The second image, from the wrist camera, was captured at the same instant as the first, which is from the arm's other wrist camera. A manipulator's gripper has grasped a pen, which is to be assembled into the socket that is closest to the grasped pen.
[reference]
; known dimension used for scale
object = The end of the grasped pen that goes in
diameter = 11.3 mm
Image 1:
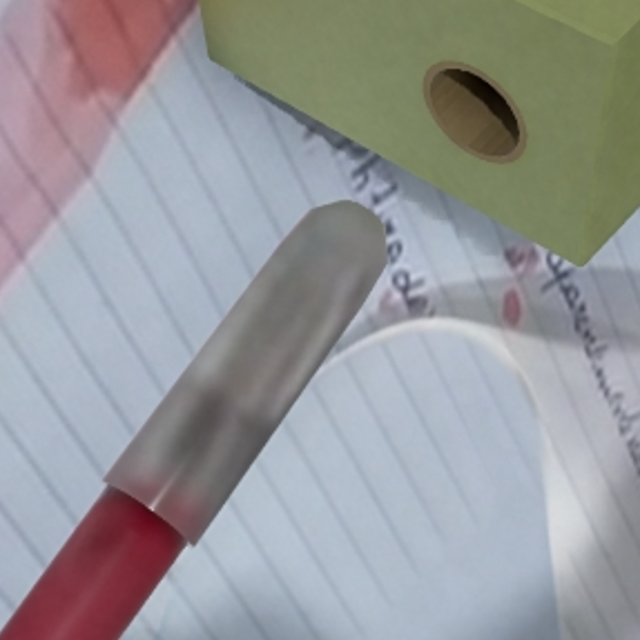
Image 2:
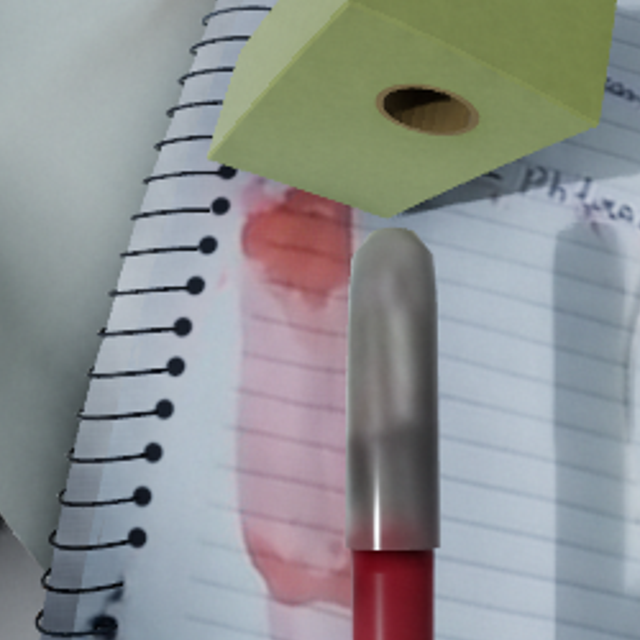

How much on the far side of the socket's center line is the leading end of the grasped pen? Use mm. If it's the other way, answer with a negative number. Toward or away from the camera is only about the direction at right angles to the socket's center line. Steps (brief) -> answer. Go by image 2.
Image 2: leading end at (393, 231), socket at (427, 111)
Image 1: leading end at (365, 213), socket at (473, 113)
Let g be the gap along the axis, d the offset away from image 2's camera, and s the offset to the right in image 2
s ≈ -0.8 mm
In image 2 it looks 16.3 mm out along the axis: 0.88 g + 0.48 d = 16.3
In image 1 it looks -0.5 mm across the axis (down is positive): -0.61 d + 0.79 s = -0.5
Solving: g = 18.6 mm, d = -0.2 mm
Answer: -0.2
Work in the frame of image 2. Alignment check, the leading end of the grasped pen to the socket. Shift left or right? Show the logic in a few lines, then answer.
Leading end at (393, 231), socket at (427, 111)
Gap along the axis ≈ 18.6 mm
Pushed straight in, it lands at (421, 109)
Its miss has a component of 6.0 px left
Scale that way ≈ 7.45 px/mm
Offset = 6.0 / 7.45 = 0.8 mm
Answer: right
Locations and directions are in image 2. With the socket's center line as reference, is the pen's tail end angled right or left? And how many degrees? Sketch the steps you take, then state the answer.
Leading end at (393, 231)
30 mm back along its center line: (392, 461)
If it were straight, that would be at (345, 457)
The difference has a component of 47.2 px right
At about 8.07 px/mm, that's 47.2 / 8.07 = 5.8 mm
Its tail end leans asin(5.8 / 30) = 11° that way, so its leading end points left
Answer: right, 11 degrees
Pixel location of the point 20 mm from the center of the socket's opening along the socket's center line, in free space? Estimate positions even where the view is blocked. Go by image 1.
(358, 226)
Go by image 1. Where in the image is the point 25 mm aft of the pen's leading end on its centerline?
(233, 395)
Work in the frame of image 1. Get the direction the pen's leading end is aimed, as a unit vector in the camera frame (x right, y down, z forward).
[0.59, -0.80, 0.15]
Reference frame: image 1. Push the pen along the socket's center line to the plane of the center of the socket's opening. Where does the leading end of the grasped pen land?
(472, 107)
